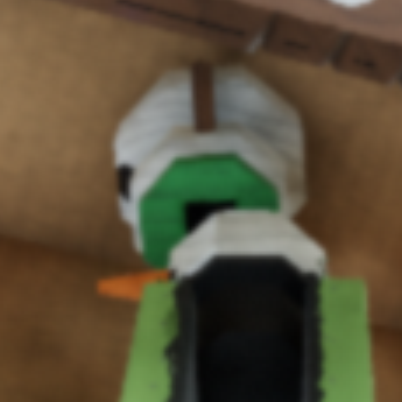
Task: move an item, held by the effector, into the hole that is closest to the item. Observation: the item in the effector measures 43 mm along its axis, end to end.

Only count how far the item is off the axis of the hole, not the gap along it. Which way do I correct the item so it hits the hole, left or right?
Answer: left
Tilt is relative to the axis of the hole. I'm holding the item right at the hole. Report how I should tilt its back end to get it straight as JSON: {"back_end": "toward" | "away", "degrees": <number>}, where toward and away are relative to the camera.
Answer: {"back_end": "toward", "degrees": 9}
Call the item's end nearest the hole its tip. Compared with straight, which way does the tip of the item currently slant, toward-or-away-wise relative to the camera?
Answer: Toward the camera
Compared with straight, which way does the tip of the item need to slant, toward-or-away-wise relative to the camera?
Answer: Away from the camera
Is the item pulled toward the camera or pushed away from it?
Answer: pulled
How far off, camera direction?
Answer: 3 mm too close to the camera.
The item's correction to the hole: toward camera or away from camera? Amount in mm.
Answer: Away from camera, 3 mm.
